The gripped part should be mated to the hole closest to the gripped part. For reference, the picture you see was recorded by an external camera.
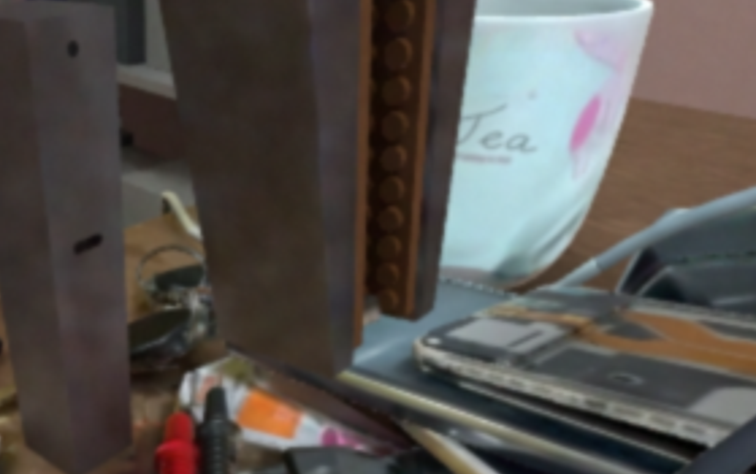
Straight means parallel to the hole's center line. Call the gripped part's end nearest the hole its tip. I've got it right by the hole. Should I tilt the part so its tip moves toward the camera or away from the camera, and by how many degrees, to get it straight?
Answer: Tip toward the camera, 8°
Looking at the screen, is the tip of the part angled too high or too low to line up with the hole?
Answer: Too low
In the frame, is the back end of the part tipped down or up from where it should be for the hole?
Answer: up
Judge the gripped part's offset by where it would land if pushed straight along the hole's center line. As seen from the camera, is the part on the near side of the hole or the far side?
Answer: near
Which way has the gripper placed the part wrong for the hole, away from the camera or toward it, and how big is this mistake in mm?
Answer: Toward the camera, 2.8 mm.
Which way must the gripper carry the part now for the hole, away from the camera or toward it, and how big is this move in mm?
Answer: Away from the camera, 2.8 mm.
